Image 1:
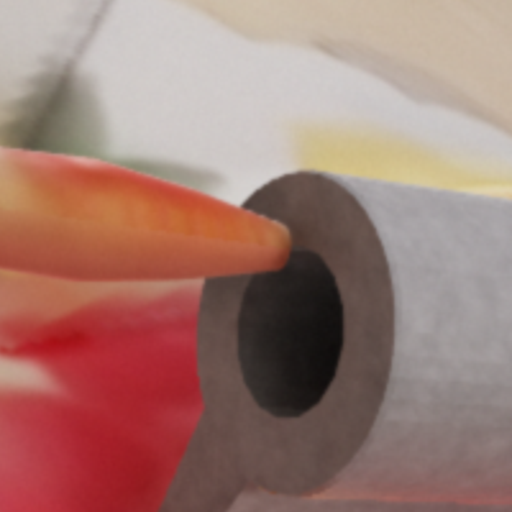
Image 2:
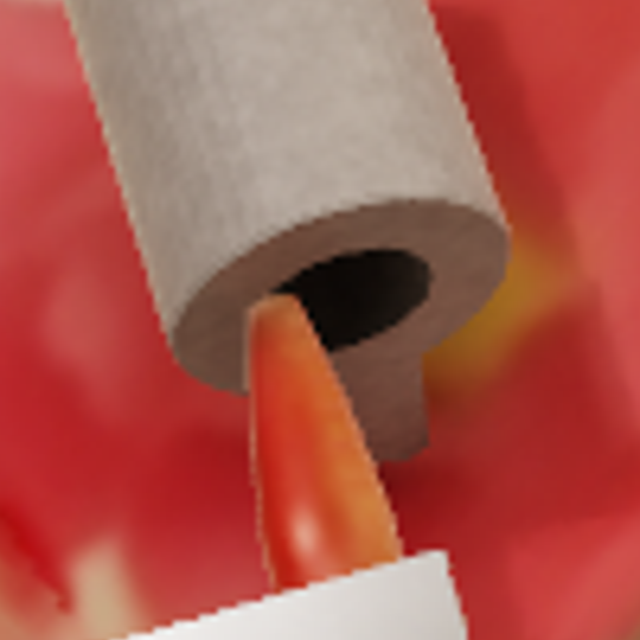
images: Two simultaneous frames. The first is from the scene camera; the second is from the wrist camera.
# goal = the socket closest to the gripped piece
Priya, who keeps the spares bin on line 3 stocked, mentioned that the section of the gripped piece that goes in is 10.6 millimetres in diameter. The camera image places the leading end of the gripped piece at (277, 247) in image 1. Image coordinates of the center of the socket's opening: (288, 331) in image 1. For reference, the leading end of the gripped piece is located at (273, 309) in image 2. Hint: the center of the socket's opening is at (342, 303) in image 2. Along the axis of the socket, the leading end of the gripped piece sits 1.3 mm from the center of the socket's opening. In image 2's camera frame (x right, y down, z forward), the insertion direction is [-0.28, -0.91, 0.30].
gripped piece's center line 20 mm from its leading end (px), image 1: (83, 220)
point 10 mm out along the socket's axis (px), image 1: (197, 323)
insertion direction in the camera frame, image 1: [0.86, 0.12, 0.50]
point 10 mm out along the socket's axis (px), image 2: (377, 407)
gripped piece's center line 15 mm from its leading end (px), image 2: (314, 476)
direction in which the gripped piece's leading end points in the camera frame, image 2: [-0.22, -0.94, 0.27]
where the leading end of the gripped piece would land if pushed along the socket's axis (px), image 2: (269, 296)
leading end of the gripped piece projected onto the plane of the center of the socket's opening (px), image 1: (288, 248)

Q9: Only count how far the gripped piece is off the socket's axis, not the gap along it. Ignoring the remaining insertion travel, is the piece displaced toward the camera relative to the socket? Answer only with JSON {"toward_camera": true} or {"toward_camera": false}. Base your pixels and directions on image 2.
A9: {"toward_camera": true}

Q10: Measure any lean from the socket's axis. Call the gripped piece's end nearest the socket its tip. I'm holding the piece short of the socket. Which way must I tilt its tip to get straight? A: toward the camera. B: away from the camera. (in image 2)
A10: B

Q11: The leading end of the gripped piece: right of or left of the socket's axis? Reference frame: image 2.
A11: left

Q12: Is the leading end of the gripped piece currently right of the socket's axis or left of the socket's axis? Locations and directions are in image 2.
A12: left
